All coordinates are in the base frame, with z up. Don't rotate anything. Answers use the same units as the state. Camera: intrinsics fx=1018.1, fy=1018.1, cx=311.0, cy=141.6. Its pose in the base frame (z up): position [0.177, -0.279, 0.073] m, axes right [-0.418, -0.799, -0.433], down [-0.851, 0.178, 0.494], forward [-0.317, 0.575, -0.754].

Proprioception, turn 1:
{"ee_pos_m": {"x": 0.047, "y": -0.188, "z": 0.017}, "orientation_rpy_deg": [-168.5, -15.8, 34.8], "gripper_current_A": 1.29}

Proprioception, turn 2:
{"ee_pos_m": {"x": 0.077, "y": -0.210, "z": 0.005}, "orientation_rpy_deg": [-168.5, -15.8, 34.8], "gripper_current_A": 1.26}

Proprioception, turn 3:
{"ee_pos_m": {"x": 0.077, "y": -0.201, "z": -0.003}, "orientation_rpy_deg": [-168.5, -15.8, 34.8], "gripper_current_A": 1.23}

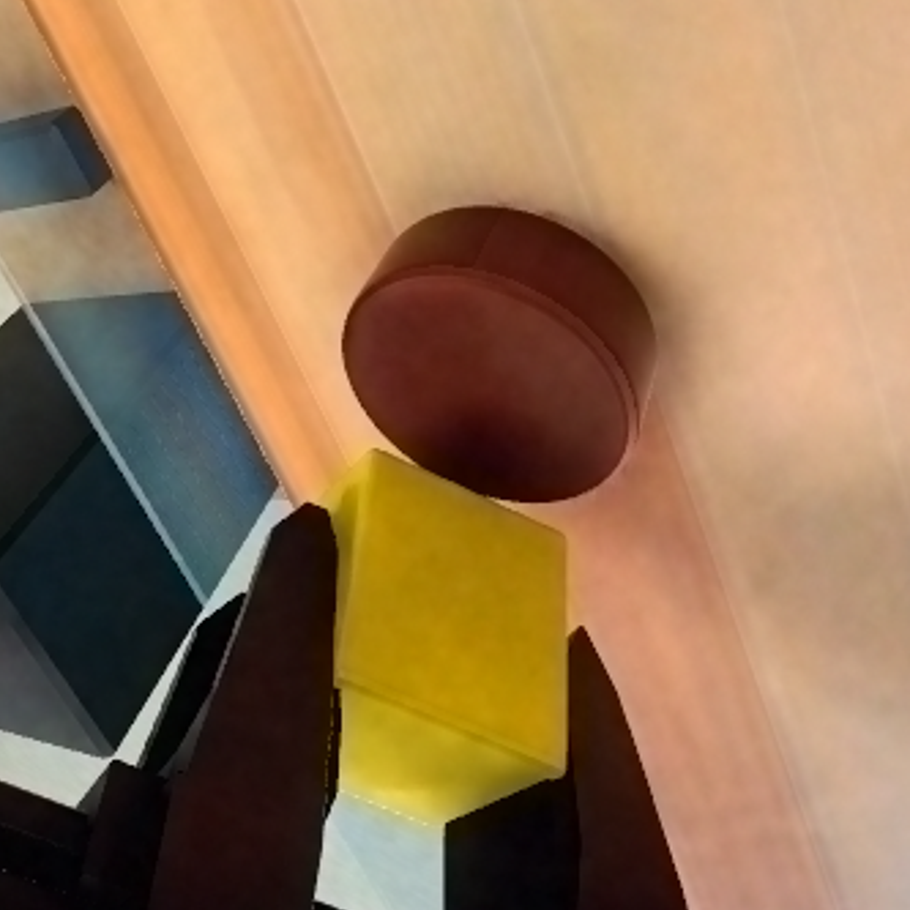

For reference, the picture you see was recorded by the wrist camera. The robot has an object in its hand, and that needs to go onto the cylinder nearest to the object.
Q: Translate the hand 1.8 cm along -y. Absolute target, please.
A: {"x": 0.077, "y": -0.219, "z": -0.003}
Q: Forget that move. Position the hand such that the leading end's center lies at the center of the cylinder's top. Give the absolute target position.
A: {"x": 0.090, "y": -0.212, "z": -0.015}
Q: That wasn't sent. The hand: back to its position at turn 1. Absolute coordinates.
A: {"x": 0.047, "y": -0.188, "z": 0.017}
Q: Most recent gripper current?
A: 1.23 A
